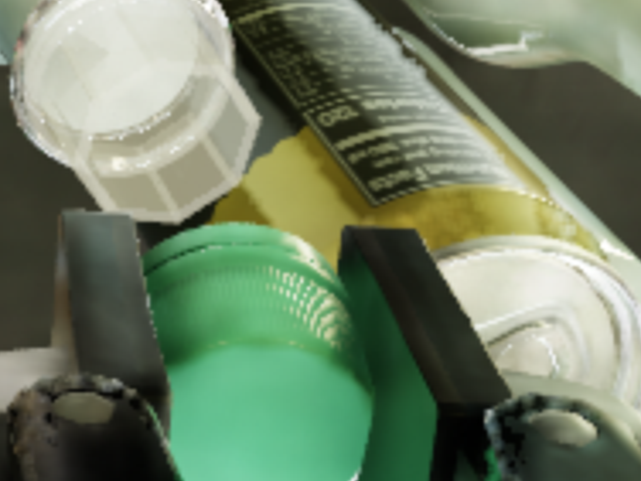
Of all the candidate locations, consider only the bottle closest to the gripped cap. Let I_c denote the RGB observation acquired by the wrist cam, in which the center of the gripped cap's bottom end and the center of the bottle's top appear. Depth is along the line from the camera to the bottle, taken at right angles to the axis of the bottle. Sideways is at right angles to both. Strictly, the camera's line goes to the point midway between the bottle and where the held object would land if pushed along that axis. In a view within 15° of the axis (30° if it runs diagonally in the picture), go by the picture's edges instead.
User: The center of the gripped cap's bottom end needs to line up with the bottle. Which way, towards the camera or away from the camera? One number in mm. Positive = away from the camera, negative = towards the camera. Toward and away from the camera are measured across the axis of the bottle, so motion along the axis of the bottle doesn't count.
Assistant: -14.9
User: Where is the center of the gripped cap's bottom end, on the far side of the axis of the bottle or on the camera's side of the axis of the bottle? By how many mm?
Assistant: Far side, 14.9 mm
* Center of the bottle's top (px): (167, 143)
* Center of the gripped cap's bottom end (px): (226, 318)
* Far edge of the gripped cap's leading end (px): (272, 399)
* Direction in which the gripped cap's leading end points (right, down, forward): [0.02, -0.50, 0.86]
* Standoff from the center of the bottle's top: 11.8 mm
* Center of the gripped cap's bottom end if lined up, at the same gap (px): (203, 201)
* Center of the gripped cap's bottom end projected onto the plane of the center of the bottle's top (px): (190, 256)
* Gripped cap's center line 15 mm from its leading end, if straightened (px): (278, 409)
